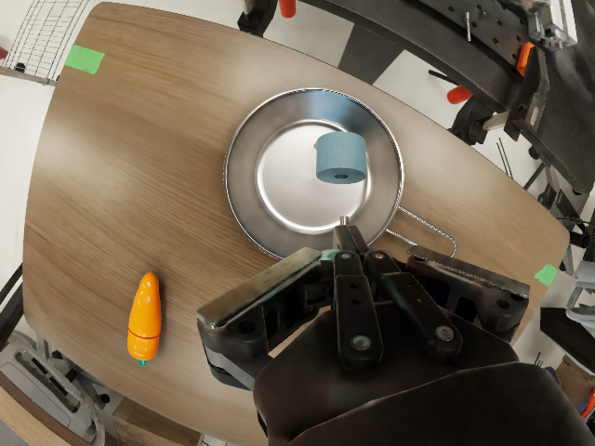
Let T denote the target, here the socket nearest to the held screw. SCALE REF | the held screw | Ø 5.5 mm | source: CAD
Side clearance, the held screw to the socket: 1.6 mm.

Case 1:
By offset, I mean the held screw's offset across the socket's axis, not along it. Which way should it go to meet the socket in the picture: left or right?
Left
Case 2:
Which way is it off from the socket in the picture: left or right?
Right
